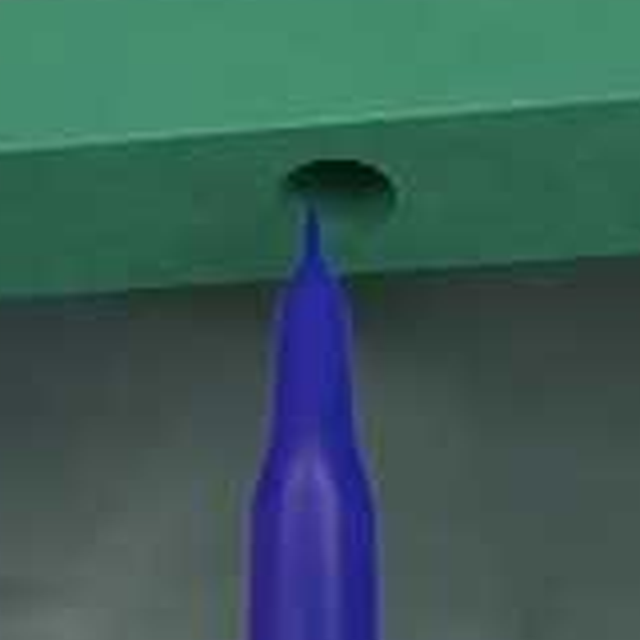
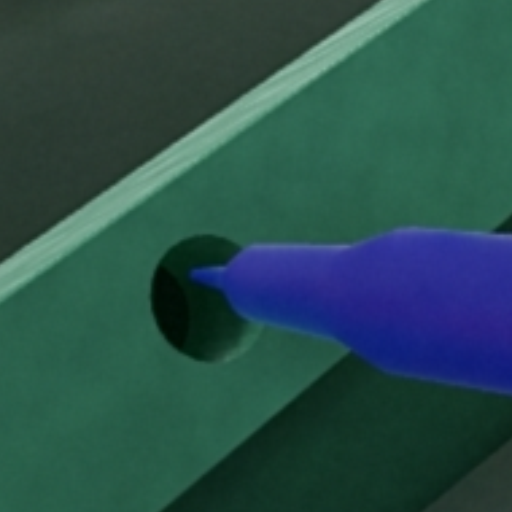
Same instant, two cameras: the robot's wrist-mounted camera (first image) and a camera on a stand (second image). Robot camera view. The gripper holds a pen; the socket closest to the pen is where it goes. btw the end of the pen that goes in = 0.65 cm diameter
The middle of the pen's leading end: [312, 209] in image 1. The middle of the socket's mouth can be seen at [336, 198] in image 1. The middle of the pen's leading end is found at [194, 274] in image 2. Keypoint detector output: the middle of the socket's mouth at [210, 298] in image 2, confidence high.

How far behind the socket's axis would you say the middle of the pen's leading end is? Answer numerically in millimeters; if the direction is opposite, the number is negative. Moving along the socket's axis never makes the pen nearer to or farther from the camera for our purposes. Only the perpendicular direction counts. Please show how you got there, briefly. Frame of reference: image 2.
Image 2: leading end at [194, 274], socket at [210, 298]
Image 1: leading end at [312, 209], socket at [336, 198]
Let g be the gap along the axis, d the offset away from image 2's camera, and s the offset downward in image 2
s ≈ -2.2 mm
In image 2 it looks -0.8 mm out along the axis: 0.46 g + 0.89 d + 0.01 s = -0.8
In image 1 it looks 1.0 mm out along the axis: 0.77 g + 0.15 d + 0.62 s = 1.0
Solving: g = 3.6 mm, d = -2.7 mm
So: -2.7

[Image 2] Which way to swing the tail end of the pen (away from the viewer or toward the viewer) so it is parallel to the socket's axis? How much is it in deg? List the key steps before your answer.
Leading end at [194, 274]
30 mm back along its center line: [435, 304]
If it were straight, that would be at [395, 224]
The difference has a component of 25.3 px away from the viewer
At about 12.15 px/mm, that's 25.3 / 12.15 = 2.1 mm
Its tail end leans asin(2.1 / 30) = 4° that way, so its leading end points toward the viewer
So: 4° toward

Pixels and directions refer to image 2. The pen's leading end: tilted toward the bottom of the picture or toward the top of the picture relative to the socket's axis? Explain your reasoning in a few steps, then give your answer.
Leading end at [194, 274]
30 mm back along its center line: [435, 304]
If it were straight, that would be at [395, 224]
The difference has a component of 88.2 px toward the bottom of the picture
At about 14.66 px/mm, that's 88.2 / 14.66 = 6.0 mm
Its tail end leans asin(6.0 / 30) = 12° that way, so its leading end points toward the top of the picture
So: Up
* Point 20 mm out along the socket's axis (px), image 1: [333, 387]
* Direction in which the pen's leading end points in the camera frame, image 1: [0.00, -0.92, 0.39]
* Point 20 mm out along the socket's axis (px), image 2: [332, 270]
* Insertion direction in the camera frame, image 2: [-0.62, 0.09, 0.78]
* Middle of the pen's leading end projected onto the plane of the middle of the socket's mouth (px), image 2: [175, 279]
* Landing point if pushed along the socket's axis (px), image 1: [313, 178]
